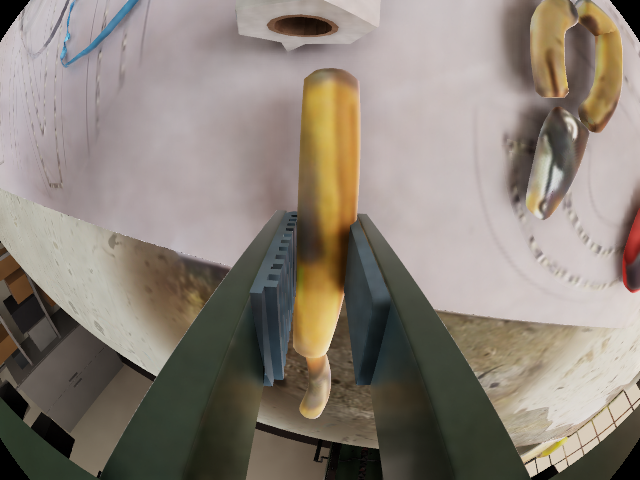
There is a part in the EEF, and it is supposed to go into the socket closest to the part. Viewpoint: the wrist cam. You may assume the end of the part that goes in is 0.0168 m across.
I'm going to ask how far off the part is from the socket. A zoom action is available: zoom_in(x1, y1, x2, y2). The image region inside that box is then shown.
zoom_in(170, 10, 510, 350)
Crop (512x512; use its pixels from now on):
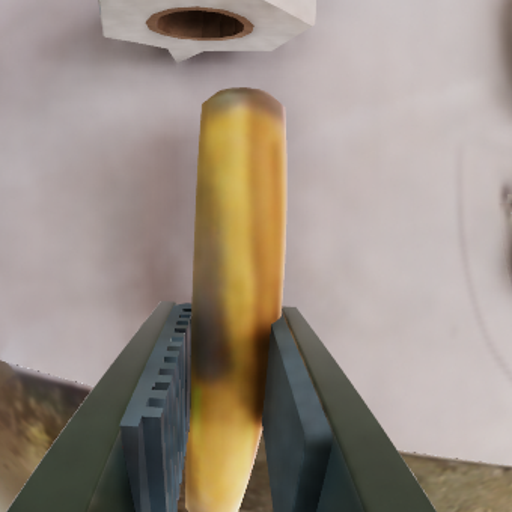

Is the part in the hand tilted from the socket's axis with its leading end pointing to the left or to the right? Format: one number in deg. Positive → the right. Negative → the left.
0

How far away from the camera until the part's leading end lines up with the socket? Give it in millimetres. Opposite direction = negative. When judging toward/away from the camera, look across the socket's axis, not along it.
2.4

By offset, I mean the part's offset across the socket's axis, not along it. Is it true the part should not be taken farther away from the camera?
No

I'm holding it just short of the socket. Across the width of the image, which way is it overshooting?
To the right.

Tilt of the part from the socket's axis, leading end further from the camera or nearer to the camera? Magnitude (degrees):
Further, 7°
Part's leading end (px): (245, 94)
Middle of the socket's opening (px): (199, 25)
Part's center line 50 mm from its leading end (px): (227, 342)
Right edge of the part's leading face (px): (280, 98)
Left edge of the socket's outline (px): (155, 25)
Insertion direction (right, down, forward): [0.07, -0.89, -0.45]
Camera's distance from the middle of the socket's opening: 8.6 cm
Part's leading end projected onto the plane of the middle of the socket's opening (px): (250, 25)
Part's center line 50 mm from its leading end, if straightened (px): (227, 332)
